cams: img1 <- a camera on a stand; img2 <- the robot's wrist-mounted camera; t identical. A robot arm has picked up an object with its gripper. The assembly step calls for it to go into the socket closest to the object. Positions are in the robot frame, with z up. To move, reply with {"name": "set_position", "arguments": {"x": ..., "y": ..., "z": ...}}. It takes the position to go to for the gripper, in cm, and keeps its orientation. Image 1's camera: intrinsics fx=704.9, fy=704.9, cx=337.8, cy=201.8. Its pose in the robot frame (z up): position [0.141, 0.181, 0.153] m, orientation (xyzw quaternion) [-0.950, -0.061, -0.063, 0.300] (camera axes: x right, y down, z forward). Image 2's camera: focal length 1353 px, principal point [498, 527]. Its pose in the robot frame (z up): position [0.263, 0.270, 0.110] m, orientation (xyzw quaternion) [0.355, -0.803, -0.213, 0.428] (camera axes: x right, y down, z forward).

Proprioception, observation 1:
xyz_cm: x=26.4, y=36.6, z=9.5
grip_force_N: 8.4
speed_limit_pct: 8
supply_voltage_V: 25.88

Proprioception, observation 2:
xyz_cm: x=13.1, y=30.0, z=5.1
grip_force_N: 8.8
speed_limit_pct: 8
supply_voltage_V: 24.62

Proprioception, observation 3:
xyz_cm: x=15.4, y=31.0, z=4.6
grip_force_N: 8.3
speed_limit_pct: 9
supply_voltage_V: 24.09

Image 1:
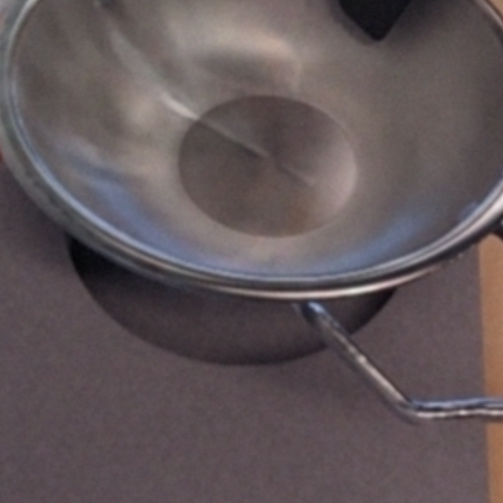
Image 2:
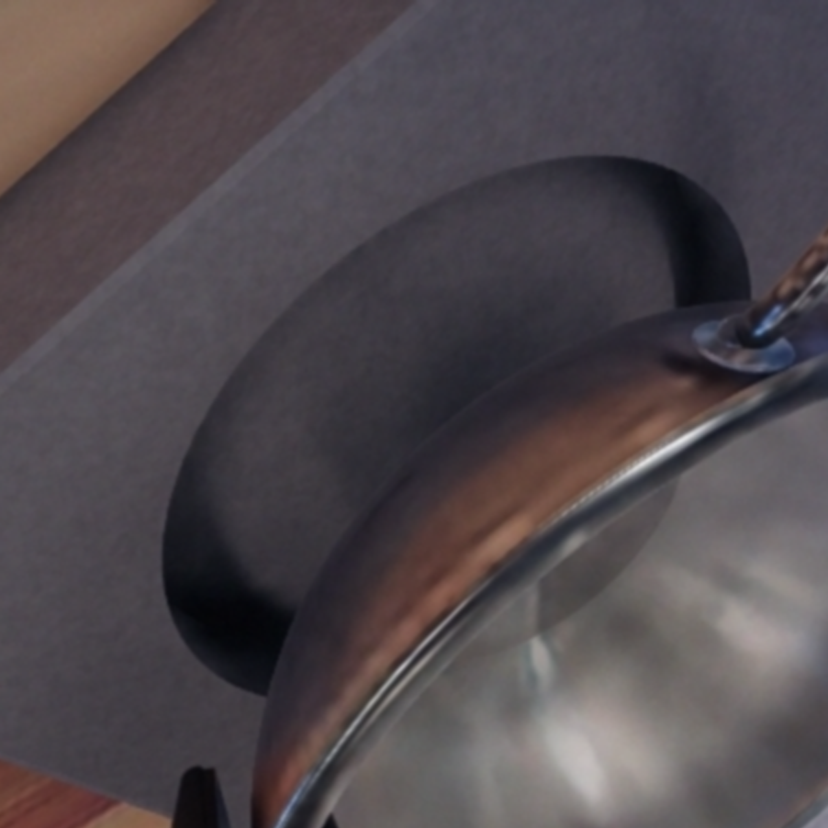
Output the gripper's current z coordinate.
4.6

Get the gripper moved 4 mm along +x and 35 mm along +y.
{"name": "set_position", "arguments": {"x": 15.8, "y": 34.5, "z": 4.6}}

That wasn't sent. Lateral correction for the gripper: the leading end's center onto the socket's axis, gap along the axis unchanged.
{"name": "set_position", "arguments": {"x": 15.0, "y": 31.0, "z": 4.6}}

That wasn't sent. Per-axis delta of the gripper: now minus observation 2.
x=2.3, y=1.0, z=-0.5
